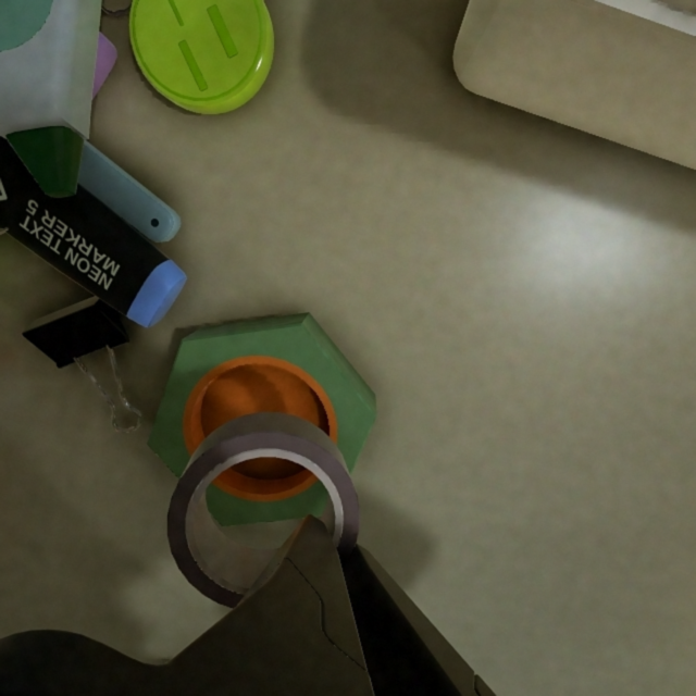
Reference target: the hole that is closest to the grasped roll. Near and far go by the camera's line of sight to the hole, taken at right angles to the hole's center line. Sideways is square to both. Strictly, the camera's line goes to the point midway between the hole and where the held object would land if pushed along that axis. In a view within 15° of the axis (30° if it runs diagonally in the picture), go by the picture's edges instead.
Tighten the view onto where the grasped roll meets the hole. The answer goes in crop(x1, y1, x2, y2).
crop(80, 230, 440, 590)
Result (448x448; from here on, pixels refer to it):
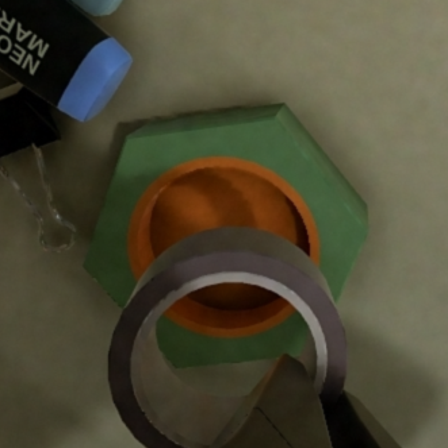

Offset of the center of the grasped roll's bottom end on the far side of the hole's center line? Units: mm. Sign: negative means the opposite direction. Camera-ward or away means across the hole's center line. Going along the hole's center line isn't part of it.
-4.8

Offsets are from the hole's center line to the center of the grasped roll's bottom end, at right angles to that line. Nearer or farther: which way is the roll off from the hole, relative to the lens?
Nearer

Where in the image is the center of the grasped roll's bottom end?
(233, 326)

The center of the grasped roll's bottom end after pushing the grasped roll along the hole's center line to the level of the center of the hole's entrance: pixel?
(262, 246)

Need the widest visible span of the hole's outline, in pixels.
174

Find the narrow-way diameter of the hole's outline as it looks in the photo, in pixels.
159

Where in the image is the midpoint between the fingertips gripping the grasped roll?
(310, 391)

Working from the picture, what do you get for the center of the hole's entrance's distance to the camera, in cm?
15.2 cm

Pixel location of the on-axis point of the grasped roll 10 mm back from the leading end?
(231, 351)

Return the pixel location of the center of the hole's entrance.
(223, 250)

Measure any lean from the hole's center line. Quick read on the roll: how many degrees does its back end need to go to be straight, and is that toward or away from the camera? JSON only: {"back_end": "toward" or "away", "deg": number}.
{"back_end": "away", "deg": 9}

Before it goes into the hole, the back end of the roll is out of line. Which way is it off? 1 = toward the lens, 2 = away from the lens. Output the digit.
1

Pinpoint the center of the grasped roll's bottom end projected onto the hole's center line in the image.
(180, 330)

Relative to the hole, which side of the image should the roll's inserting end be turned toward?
Right

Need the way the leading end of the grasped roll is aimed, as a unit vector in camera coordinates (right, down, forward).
[-0.13, -0.12, 0.98]

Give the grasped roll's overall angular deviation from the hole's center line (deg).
11
